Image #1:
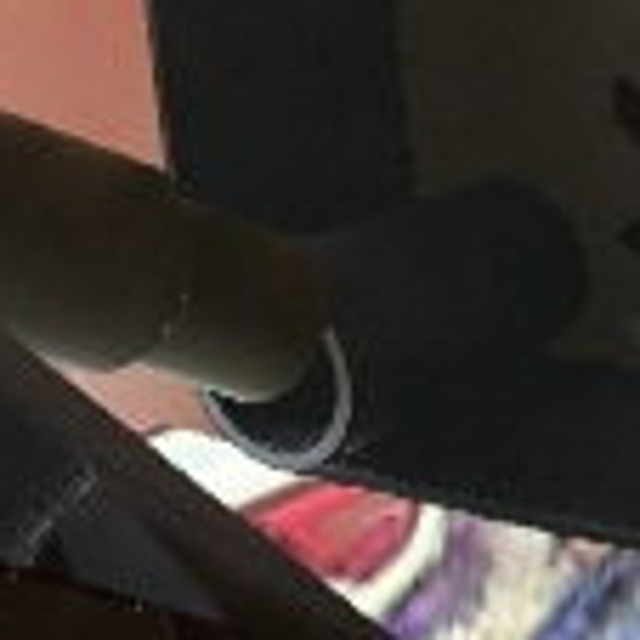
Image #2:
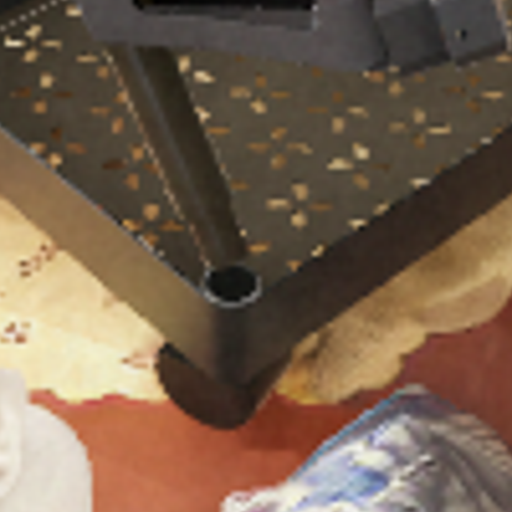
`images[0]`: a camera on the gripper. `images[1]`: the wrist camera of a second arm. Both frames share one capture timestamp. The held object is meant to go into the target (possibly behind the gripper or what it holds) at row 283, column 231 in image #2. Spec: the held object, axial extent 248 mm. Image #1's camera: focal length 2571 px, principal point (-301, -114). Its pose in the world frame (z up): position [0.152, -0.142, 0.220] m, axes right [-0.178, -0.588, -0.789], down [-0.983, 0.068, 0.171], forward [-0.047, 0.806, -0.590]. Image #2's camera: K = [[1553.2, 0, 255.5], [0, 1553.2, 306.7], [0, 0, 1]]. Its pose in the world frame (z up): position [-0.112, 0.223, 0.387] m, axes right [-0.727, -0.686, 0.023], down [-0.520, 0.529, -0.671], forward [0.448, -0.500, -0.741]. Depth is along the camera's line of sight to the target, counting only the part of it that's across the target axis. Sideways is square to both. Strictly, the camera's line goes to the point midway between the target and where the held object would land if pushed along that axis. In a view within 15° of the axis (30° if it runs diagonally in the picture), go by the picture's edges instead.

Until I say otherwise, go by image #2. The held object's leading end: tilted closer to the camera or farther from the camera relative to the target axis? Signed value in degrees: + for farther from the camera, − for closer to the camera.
-19
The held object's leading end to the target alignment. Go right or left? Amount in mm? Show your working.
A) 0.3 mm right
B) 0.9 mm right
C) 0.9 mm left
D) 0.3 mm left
Leading end at (228, 257), target at (231, 283)
Gap along the axis ≈ 3.6 mm
Pushed straight in, it lands at (228, 265)
Its miss has a component of 3.2 px left
Scale that way ≈ 3.5 px/mm
Offset = 3.2 / 3.5 = 0.9 mm
Answer: B
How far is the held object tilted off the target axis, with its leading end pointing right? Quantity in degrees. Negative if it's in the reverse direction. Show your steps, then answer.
Leading end at (228, 257)
50 mm back along its center line: (162, 103)
If it were straight, that would be at (230, 124)
The difference has a component of 70.1 px left
At about 3.76 px/mm, that's 70.1 / 3.76 = 18.6 mm
Its tail end leans asin(18.6 / 50) = 22° that way, so its leading end points right
Answer: +22
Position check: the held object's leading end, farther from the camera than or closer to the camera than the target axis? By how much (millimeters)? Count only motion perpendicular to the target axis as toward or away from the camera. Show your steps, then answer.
Image #2: leading end at (228, 257), target at (231, 283)
Image #1: leading end at (268, 319), target at (266, 368)
Let g be the gap along the axis, d the offset away from image #2's camera, and s the offset to the right in image #2
s ≈ -0.9 mm
In image #2 it looks 7.6 mm out along the axis: 0.68 g + 0.73 d = 7.6
In image #1 it looks -1.8 mm out along the axis: 0.71 g - 0.65 d - 0.26 s = -1.8
Solving: g = 3.6 mm, d = 7.1 mm
Answer: 7.1 mm farther
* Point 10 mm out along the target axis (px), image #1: (184, 403)
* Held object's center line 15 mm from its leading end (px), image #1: (135, 273)
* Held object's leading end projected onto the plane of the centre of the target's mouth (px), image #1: (297, 307)
